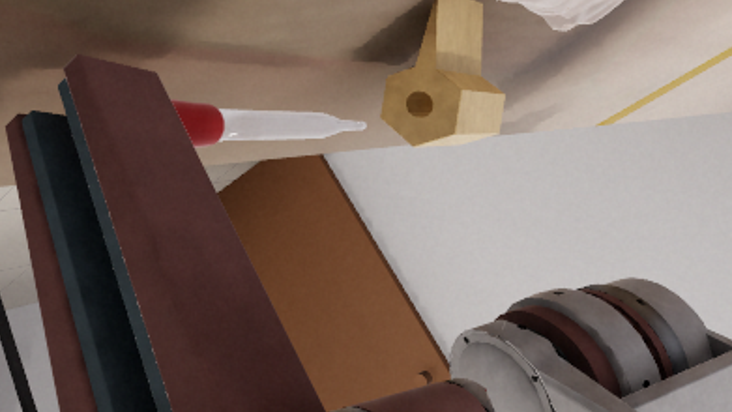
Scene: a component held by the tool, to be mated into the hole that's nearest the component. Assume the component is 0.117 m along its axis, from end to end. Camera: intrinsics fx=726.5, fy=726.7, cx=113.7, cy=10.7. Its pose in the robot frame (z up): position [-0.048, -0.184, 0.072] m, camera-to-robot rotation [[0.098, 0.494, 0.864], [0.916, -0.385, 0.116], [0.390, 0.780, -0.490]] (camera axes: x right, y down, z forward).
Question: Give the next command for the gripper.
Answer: Move the component 6.6 mm up in the image and 16.5 mm closer to the camera. Then push it straight in.
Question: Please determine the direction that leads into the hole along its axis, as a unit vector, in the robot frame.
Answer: [0.75, 0.66, 0.00]
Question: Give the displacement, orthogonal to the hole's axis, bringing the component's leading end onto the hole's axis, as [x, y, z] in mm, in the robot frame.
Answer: [-11.5, 13.0, 3.8]
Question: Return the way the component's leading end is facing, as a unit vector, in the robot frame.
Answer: [0.75, 0.66, 0.00]
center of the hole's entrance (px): (419, 104)
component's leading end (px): (362, 125)
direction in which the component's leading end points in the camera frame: [0.68, 0.12, 0.72]
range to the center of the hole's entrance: 22.8 cm
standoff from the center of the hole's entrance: 1.4 mm
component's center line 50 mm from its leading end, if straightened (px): (275, 125)
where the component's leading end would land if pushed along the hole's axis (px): (364, 125)
